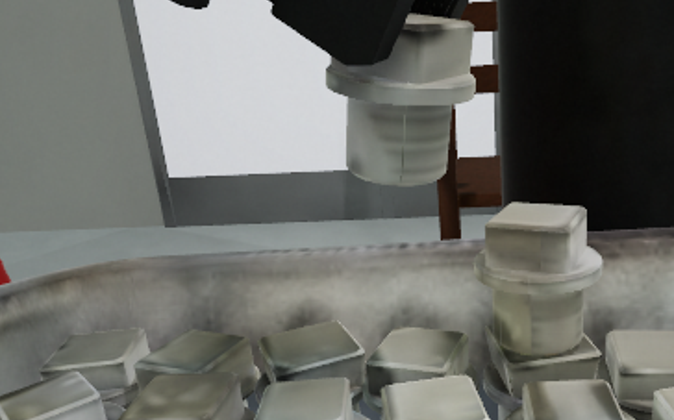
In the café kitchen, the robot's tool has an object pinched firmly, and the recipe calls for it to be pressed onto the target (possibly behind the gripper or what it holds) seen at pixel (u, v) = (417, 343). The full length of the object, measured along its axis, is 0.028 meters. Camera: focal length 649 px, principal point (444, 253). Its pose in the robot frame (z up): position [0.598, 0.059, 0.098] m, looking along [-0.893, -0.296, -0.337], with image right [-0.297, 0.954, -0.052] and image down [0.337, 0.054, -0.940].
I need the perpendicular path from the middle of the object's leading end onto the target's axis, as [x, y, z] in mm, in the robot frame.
[-4.8, 0.0, 0.0]
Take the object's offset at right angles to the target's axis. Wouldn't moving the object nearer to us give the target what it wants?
No
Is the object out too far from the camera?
No
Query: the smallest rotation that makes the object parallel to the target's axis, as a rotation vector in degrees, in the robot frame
[9, -3, 0]
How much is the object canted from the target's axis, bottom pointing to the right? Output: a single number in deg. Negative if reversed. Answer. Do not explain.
-7.4
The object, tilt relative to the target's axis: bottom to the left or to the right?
left
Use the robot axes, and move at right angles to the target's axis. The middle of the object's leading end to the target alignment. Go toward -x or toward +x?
-x
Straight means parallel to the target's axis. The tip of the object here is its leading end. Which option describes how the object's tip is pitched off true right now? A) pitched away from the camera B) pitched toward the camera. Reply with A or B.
A
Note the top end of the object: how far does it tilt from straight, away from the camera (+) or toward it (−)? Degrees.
-5.8°
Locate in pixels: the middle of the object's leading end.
(396, 171)
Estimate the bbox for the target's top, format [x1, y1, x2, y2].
[363, 322, 468, 368]
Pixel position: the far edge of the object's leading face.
(396, 156)
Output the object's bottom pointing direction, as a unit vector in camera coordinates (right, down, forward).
[-0.08, 0.90, 0.42]
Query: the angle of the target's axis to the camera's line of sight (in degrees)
62.5°
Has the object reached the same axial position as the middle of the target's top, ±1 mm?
no
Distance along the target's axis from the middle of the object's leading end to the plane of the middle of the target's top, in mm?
40.4 mm
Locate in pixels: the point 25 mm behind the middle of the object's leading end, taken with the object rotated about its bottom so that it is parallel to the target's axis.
(385, 36)
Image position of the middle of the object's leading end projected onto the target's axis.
(404, 165)
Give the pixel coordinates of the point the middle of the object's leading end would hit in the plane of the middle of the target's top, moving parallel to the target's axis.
(410, 354)
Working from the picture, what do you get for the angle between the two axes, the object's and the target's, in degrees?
9.4°
